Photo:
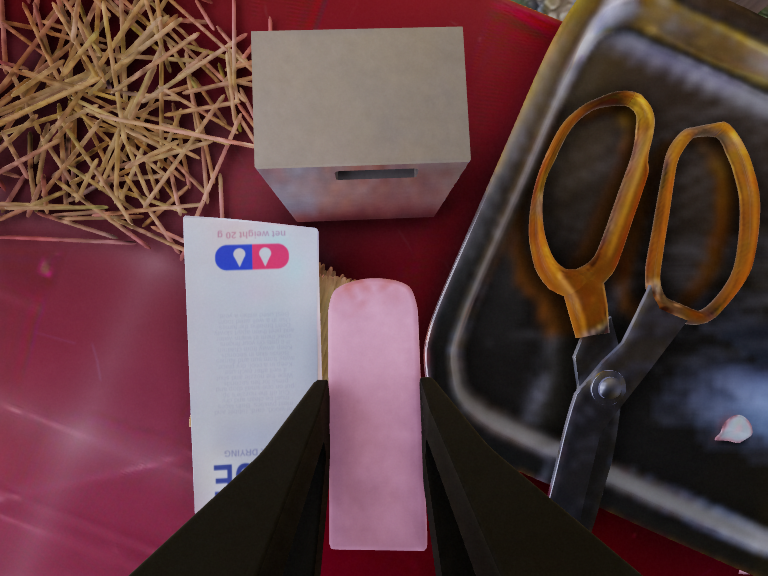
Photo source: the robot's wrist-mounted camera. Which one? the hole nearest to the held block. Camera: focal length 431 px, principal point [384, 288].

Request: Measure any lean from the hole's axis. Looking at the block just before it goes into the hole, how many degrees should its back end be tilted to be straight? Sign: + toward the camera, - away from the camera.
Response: -6°
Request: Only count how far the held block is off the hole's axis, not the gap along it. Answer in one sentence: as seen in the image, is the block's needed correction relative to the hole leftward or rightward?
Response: Its needed correction is rightward.
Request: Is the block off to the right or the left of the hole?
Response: It's off to the left.
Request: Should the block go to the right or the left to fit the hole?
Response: It should go to the right.
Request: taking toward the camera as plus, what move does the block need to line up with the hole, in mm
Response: -11.4 mm
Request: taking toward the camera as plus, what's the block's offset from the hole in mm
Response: +11.4 mm
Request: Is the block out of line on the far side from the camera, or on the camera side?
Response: On the camera side, 11.4 mm.
